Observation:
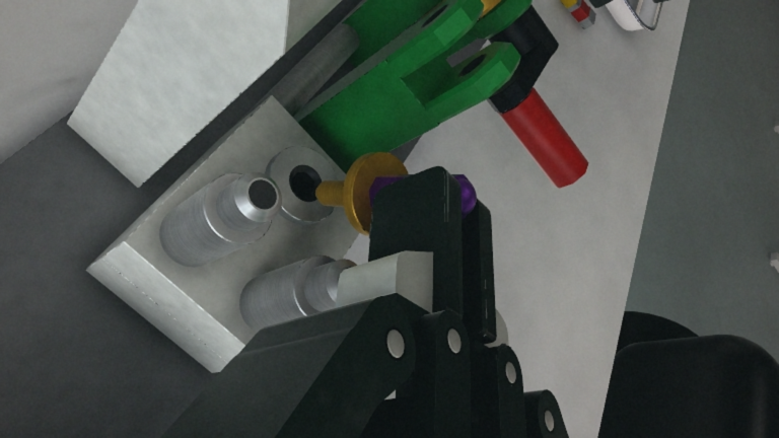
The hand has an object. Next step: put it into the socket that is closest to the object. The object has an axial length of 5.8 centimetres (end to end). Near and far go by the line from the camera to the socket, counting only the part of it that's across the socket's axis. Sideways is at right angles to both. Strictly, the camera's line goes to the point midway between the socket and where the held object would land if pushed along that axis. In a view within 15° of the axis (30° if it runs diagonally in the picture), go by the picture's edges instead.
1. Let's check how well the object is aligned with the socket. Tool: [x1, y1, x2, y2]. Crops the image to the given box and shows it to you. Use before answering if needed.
[260, 130, 400, 270]
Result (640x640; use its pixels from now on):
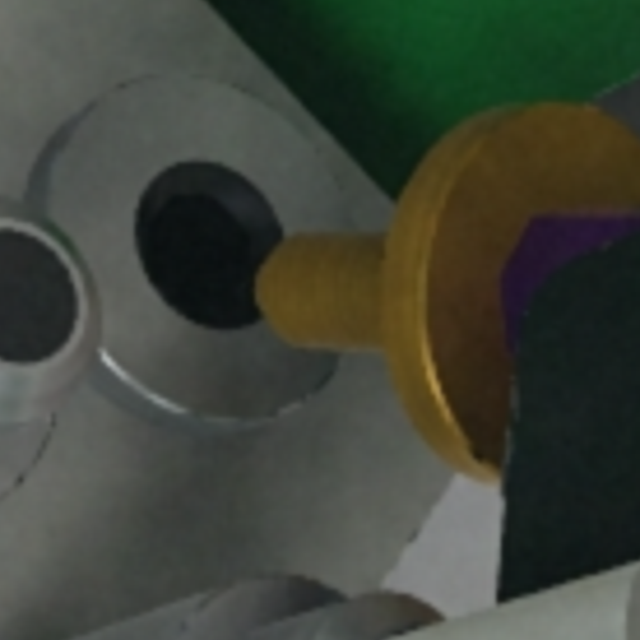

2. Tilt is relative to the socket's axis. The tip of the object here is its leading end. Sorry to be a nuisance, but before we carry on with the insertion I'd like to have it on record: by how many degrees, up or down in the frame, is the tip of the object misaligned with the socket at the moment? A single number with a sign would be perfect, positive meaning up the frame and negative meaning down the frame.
+17.5°

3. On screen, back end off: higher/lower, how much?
Lower, 17.5°

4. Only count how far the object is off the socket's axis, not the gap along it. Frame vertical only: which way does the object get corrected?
Toward the top
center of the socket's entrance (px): [213, 244]
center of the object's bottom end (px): [281, 288]
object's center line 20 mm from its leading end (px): [479, 295]
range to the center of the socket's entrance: 18.8 cm
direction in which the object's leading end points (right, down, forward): [-0.71, -0.05, 0.70]
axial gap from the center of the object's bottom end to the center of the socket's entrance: 7.4 mm
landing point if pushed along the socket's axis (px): [224, 317]
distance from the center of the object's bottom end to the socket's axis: 5.3 mm
